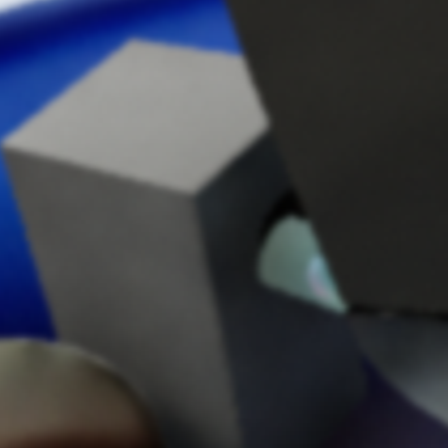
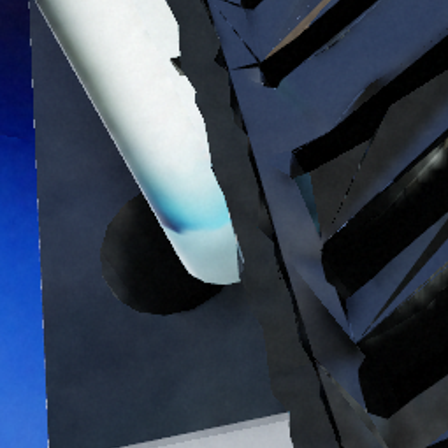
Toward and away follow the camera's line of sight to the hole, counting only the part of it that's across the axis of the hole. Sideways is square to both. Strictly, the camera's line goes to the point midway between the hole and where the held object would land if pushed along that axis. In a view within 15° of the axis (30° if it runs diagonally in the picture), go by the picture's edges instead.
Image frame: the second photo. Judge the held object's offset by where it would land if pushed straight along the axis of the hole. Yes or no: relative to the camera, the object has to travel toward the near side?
No
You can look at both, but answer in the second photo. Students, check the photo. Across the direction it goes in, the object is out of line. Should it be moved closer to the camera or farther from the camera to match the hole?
Farther
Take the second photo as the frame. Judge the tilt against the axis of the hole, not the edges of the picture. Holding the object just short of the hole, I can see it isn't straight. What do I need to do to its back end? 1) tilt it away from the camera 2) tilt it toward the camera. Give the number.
2
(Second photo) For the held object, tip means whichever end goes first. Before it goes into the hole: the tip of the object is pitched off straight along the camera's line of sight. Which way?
Toward the lens
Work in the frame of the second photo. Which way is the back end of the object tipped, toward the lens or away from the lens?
Away from the lens
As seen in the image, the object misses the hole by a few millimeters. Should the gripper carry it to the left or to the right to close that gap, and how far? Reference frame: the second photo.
To the left, 4.7 mm
